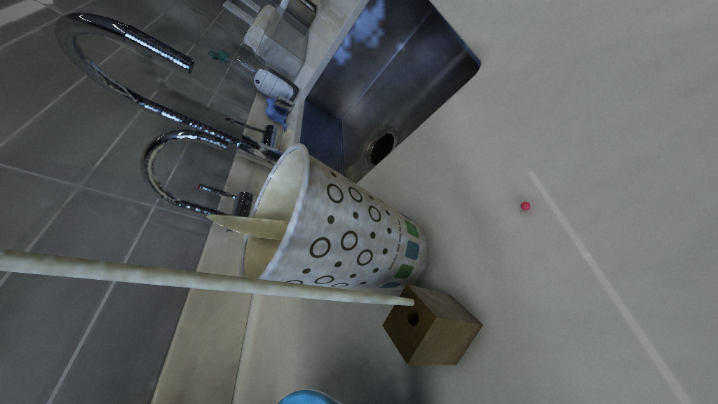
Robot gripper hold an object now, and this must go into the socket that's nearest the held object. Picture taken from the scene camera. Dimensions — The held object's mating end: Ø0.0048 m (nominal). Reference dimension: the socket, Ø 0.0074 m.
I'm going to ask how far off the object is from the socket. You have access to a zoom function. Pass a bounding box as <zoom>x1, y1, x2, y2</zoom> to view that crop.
<zoom>350, 250, 450, 350</zoom>
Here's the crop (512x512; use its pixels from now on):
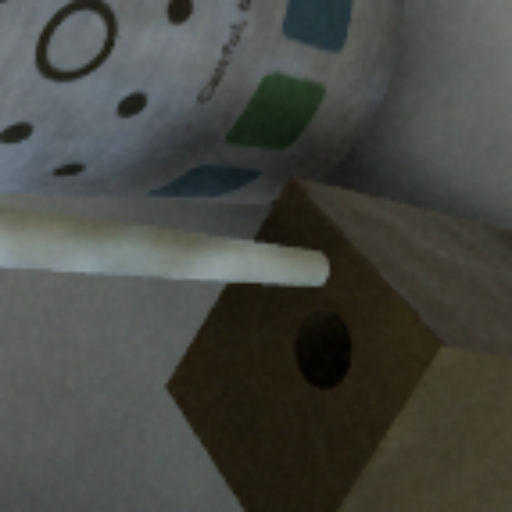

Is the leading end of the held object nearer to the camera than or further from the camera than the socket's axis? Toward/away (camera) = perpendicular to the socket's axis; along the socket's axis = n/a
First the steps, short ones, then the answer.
Leading end at [320, 268], socket at [322, 348]
Gap along the axis ≈ 3.3 mm
Pushed straight in, it lands at [341, 273]
Its miss has a component of 13.7 px nearer to the camera
Scale that way ≈ 7.76 px/mm
Offset = 13.7 / 7.76 = 1.8 mm
So: Nearer

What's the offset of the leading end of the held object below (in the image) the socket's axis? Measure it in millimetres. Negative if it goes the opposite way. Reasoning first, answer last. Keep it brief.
Leading end at [320, 268], socket at [322, 348]
Gap along the axis ≈ 3.3 mm
Pushed straight in, it lands at [341, 273]
Its miss has a component of 78.2 px toward the top of the picture
Scale that way ≈ 10.62 px/mm
Offset = 78.2 / 10.62 = 7.4 mm
So: -7.4

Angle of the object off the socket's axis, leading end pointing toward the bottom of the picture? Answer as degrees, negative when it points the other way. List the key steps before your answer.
Leading end at [320, 268]
30 mm back along its center line: [72, 243]
If it were straight, that would be at [93, 225]
The difference has a component of 20.7 px toward the bottom of the picture
At about 11.95 px/mm, that's 20.7 / 11.95 = 1.7 mm
Its tail end leans asin(1.7 / 30) = 3° that way, so its leading end points toward the top of the picture
So: -3

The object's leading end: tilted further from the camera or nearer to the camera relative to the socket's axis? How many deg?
Nearer, 5°

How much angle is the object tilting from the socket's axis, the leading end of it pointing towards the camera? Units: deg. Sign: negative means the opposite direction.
5
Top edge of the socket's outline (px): [325, 309]
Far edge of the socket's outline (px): [294, 343]
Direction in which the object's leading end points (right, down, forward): [0.84, 0.27, 0.47]
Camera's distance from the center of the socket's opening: 14.6 cm
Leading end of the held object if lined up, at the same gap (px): [300, 345]
